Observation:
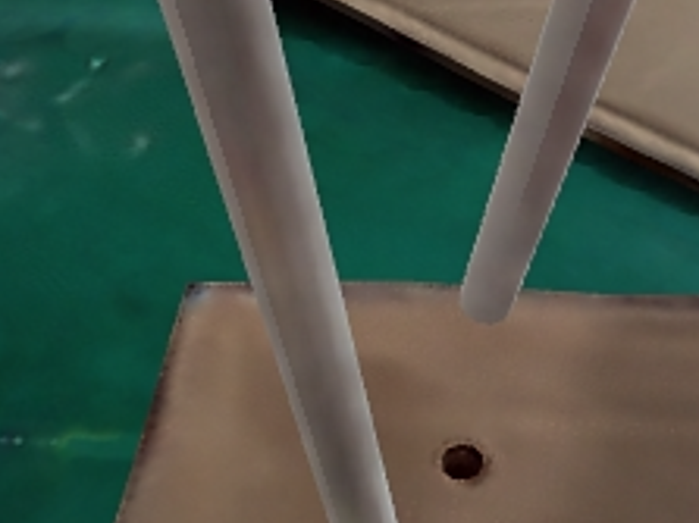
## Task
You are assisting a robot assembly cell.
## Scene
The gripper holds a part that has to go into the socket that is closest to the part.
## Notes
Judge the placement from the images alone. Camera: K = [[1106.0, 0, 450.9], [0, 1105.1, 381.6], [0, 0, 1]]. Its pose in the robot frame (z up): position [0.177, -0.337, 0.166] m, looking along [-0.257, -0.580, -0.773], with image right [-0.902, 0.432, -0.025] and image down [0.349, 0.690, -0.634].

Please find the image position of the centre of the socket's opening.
(462, 462)
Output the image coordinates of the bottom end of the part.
(484, 305)
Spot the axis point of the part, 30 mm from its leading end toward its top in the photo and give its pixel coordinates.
(571, 61)
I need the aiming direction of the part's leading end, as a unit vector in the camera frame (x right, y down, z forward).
[-0.16, 0.46, 0.87]
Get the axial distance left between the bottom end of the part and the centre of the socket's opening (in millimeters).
23 mm
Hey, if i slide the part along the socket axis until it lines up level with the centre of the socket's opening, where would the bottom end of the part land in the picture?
(484, 456)
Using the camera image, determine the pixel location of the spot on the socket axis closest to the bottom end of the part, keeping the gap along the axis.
(457, 311)
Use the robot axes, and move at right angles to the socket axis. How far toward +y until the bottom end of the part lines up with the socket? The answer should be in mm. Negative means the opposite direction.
0
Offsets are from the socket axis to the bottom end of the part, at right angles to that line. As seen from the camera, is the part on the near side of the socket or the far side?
far
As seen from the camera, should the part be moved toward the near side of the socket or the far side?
near
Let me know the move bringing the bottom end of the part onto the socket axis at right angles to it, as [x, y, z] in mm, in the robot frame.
[2.4, -0.4, 0.0]
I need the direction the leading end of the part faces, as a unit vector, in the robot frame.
[0.08, -0.26, -0.96]
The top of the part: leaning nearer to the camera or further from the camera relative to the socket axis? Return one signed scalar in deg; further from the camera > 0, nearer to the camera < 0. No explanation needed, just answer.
-12
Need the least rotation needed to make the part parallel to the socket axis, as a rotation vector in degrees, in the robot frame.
[15, 5, 0]
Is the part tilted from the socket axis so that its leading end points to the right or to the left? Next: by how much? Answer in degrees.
left, 11 degrees
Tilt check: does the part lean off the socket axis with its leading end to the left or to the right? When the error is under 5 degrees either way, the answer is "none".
left
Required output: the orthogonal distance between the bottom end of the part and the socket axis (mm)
2 mm
